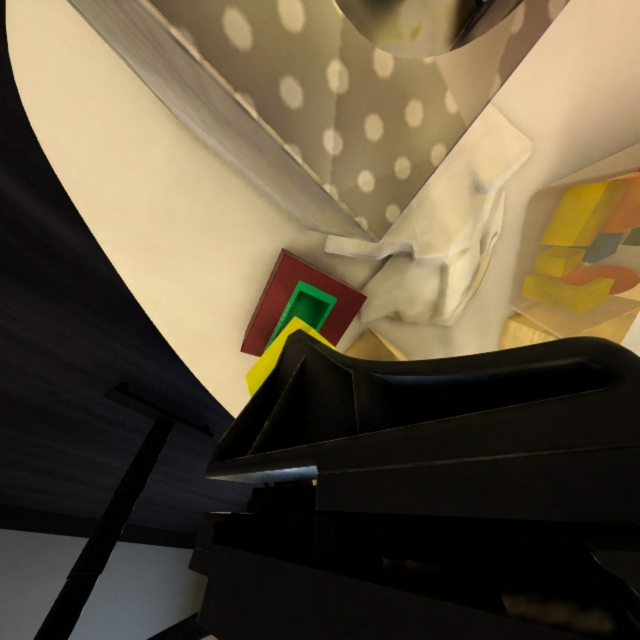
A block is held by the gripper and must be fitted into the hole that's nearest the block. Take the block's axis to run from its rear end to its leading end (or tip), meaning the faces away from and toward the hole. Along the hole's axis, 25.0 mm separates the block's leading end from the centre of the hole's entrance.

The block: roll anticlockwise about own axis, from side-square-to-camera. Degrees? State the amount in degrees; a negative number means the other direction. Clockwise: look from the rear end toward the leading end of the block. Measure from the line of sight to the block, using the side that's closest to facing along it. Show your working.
Across its leading end, its midline runs from [259, 383] to [307, 325]
Square to the camera, that would run from [251, 378] to [312, 332]
So it's rolled about 17° anticlockwise
Answer: +17
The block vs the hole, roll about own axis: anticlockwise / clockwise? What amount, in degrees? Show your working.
Across its leading end, its midline runs from [259, 383] to [307, 325]
Matched to the hole, that would run from [270, 386] to [297, 320]
So it's rolled about 19° clockwise
Answer: 19° clockwise
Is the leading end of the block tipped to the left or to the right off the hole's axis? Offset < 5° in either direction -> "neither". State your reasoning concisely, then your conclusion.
Leading end at [283, 354]
10 mm back along its center line: [288, 359]
If it were straight, that would be at [284, 362]
The difference has a component of 3.9 px to the right
At about 1.35 px/mm, that's 3.9 / 1.35 = 2.9 mm
Its rear end leans asin(2.9 / 10) = 17° that way, so its leading end points to the left
Answer: left
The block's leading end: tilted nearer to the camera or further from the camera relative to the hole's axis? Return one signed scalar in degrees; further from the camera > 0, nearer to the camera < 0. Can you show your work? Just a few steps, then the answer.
Leading end at [283, 354]
10 mm back along its center line: [288, 359]
If it were straight, that would be at [284, 362]
The difference has a component of 1.3 px nearer to the camera
At about 1.04 px/mm, that's 1.3 / 1.04 = 1.2 mm
Its rear end leans asin(1.2 / 10) = 7° that way, so its leading end points further from the camera
Answer: +7
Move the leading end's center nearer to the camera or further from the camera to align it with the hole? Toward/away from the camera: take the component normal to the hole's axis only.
nearer
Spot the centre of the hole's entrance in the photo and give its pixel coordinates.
[299, 325]
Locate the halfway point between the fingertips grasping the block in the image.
[310, 342]
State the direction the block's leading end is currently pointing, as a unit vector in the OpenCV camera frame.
[-0.48, -0.28, 0.83]
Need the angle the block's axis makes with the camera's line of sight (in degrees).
32
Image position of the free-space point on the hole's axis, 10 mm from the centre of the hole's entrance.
[301, 331]
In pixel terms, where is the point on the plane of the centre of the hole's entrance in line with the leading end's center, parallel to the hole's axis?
[282, 337]
